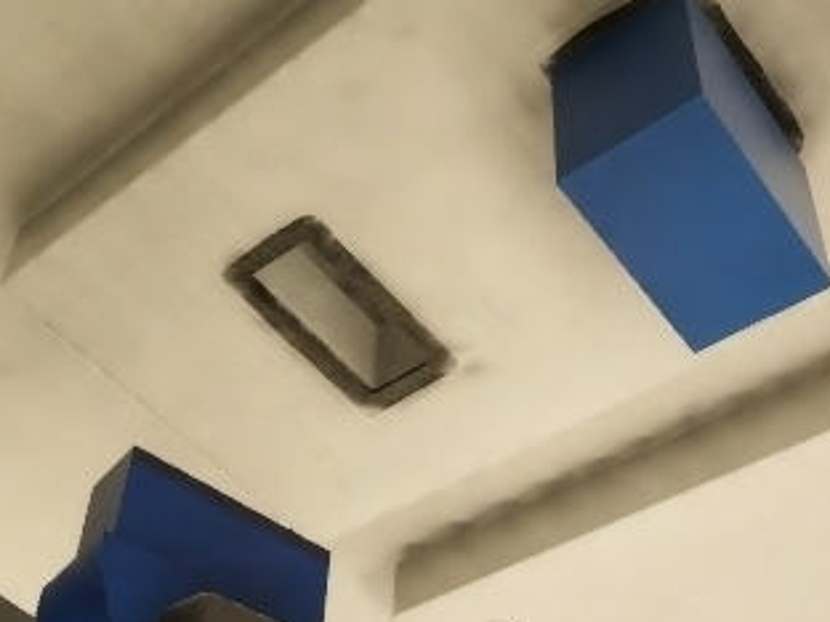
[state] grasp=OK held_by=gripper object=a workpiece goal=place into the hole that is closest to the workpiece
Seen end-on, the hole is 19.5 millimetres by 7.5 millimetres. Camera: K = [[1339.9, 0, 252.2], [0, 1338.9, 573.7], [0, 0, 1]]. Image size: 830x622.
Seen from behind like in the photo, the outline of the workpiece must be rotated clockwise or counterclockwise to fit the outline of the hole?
clockwise

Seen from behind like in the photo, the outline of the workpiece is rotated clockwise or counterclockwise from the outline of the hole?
counterclockwise

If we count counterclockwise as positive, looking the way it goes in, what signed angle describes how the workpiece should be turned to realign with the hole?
-12.5°

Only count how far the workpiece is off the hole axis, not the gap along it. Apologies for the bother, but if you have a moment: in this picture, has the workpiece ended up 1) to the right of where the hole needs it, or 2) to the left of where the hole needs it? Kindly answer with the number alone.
2

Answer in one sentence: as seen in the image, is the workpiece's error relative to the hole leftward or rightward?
Its error is leftward.

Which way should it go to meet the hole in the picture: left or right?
Right

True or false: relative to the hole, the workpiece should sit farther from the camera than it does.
True

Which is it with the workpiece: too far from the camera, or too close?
Too close to the camera, 8.2 mm.
